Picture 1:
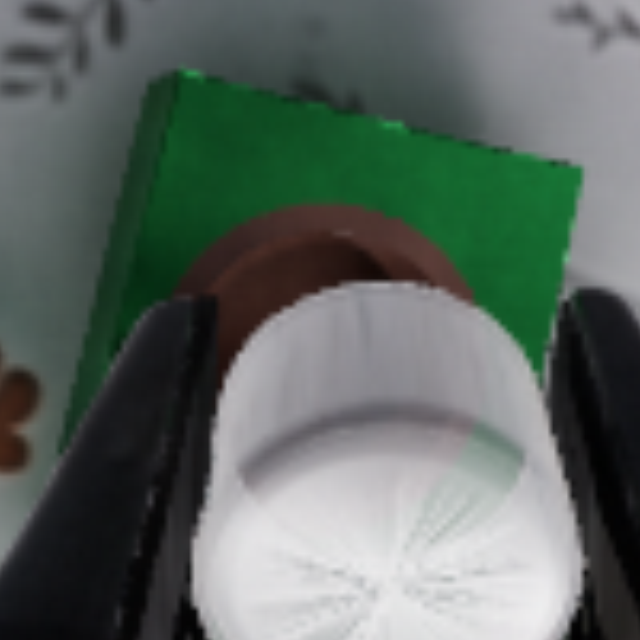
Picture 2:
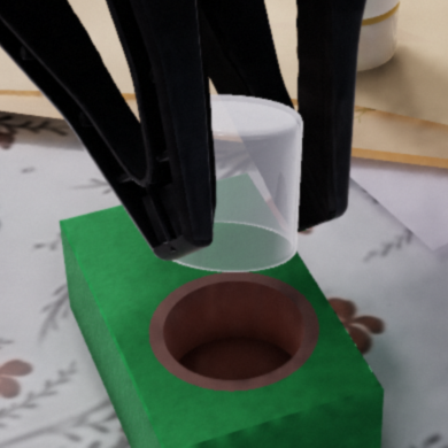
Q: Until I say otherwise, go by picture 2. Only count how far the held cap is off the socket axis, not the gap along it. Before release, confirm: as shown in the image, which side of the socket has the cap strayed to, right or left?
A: Left
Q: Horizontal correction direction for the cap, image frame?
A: right
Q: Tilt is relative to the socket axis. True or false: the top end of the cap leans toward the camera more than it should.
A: False
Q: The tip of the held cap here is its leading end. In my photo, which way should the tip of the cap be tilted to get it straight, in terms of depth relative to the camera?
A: Away from the camera
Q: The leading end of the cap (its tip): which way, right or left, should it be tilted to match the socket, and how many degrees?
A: Right, 5°
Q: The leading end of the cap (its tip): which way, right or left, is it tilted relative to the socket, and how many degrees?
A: Left, 5°
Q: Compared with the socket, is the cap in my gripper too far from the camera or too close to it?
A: It's too far from the camera.
